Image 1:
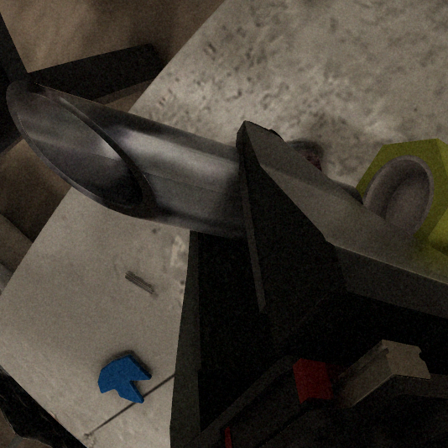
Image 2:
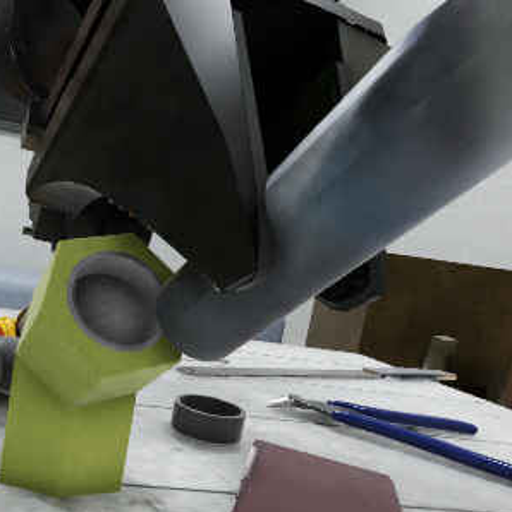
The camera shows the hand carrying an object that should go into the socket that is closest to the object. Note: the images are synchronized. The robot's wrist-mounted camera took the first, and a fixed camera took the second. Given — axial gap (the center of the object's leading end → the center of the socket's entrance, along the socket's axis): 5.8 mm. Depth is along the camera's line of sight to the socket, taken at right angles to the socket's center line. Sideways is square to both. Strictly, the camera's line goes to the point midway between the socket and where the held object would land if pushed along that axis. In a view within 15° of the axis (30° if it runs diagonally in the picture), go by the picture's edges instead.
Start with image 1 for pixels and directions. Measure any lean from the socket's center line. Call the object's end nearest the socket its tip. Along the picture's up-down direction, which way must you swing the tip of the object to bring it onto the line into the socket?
Downward

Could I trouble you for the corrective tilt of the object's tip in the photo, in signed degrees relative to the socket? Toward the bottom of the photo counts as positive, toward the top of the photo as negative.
+6°

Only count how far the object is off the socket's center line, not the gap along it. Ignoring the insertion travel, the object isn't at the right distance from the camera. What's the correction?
Bring it closer to the camera.

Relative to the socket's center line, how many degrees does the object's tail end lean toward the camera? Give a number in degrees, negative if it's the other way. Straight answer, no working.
2
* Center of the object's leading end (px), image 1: [337, 220]
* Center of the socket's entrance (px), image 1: [395, 199]
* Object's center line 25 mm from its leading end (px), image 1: [277, 205]
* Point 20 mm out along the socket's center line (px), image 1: [351, 178]
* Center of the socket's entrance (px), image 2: [120, 299]
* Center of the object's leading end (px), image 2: [196, 319]
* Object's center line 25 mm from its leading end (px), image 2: [252, 271]
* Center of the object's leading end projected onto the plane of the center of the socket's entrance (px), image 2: [186, 327]
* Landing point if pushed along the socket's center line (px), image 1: [349, 226]
